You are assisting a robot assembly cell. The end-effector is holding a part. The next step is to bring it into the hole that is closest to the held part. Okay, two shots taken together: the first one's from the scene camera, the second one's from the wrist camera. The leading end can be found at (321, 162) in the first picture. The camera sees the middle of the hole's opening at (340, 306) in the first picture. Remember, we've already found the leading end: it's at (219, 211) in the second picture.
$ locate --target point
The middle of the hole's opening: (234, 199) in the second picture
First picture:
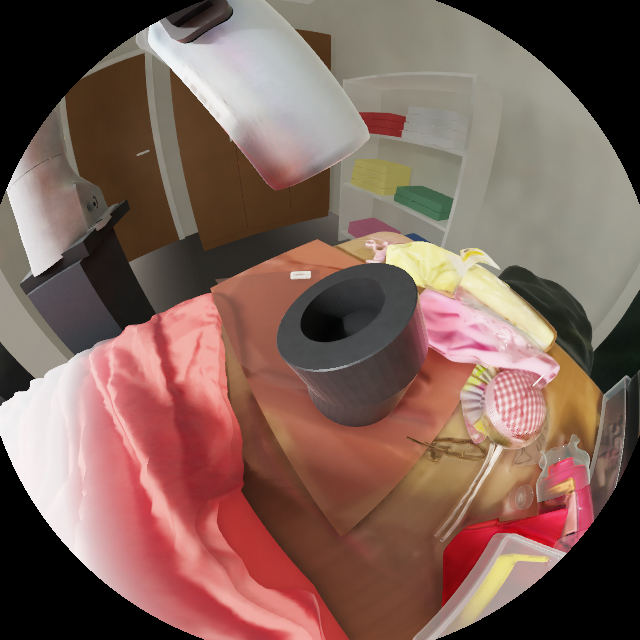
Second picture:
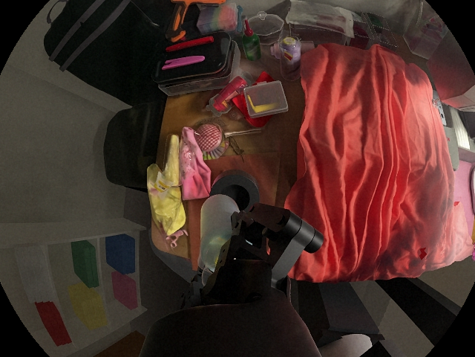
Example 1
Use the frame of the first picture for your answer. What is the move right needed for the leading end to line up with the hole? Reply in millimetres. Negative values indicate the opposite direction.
-27
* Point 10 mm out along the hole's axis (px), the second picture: (234, 201)
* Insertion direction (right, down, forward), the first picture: [0.45, 0.69, 0.56]
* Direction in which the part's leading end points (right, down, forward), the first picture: [0.52, 0.56, 0.64]
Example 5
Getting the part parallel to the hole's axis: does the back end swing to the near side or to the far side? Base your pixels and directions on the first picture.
Far side
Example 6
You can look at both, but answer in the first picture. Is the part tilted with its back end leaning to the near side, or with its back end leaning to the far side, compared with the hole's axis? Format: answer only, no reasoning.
Near side
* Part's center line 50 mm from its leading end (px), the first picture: (261, 80)
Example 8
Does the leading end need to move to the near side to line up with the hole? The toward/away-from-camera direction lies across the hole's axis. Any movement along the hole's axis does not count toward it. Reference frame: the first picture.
No
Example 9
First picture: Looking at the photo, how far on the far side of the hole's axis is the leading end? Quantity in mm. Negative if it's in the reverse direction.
-3
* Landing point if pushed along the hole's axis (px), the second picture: (222, 191)
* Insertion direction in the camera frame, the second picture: [-0.02, -0.29, 0.96]
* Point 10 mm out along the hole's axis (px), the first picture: (334, 294)
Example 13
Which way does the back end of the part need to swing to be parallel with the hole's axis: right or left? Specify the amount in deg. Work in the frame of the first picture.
Right, 5°
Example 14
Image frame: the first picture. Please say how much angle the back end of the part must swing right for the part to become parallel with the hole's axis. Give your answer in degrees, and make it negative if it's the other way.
5
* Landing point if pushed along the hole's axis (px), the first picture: (381, 290)
